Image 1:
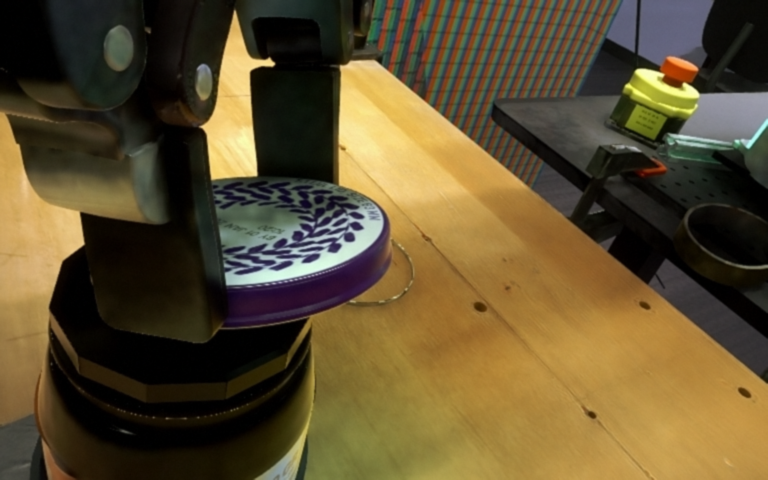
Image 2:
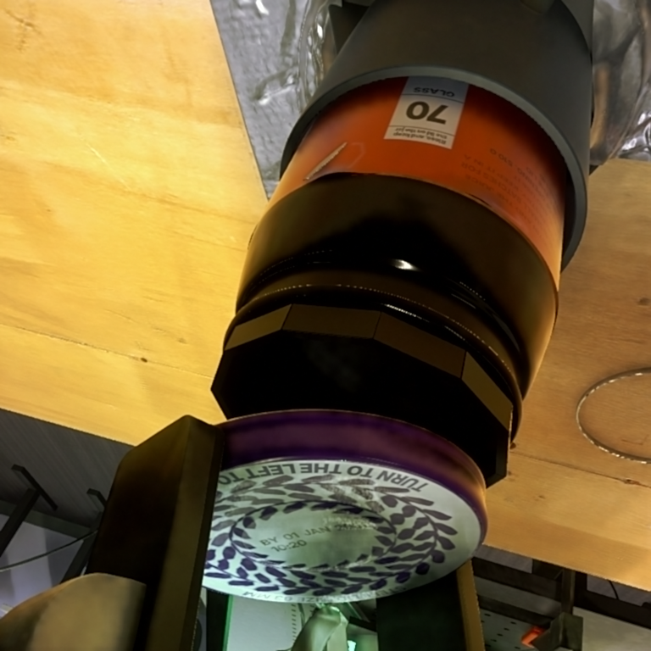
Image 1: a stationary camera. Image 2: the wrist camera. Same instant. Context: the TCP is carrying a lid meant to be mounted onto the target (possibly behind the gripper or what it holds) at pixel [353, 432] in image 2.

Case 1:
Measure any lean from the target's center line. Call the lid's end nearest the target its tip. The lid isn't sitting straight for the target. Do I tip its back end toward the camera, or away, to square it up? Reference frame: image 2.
Away

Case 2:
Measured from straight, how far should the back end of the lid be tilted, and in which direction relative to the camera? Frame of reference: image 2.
5.5°, away from the camera

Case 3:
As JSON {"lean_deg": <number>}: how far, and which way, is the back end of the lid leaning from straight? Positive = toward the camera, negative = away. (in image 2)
{"lean_deg": 5.5}

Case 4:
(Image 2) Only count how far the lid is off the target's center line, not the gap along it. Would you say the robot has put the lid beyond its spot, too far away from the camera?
Yes

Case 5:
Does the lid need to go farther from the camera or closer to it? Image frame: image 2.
Closer to the camera, by 12.1 mm.

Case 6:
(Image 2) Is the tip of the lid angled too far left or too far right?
Too far left

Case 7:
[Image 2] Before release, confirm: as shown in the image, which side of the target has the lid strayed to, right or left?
Left

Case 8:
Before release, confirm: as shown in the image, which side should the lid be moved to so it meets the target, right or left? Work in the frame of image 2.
Right
